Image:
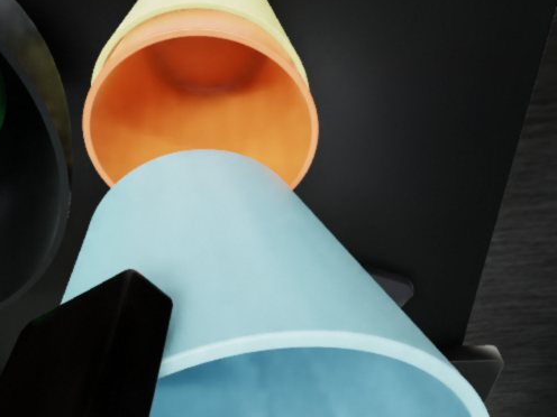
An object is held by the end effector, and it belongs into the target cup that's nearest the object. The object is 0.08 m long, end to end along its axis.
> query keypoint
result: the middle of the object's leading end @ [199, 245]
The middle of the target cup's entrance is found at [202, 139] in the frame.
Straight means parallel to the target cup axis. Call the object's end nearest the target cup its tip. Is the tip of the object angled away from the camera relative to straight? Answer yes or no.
yes

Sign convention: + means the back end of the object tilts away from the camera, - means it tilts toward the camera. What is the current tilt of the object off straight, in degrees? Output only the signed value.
-12

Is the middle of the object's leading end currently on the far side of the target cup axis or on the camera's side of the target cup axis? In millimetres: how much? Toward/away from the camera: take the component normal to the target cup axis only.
far side, 0.1 mm

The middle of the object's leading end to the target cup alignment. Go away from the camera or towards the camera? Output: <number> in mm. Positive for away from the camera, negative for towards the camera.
-0.1

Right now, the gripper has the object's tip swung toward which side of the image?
Left

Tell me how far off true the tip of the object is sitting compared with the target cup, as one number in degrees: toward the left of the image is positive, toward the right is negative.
8°
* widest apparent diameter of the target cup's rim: 221 px
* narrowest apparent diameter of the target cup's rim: 180 px
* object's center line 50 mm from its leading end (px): [227, 383]
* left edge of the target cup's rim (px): [90, 134]
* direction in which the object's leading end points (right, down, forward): [-0.21, -0.48, 0.85]
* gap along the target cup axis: 50.3 mm
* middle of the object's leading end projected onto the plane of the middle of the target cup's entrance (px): [203, 140]
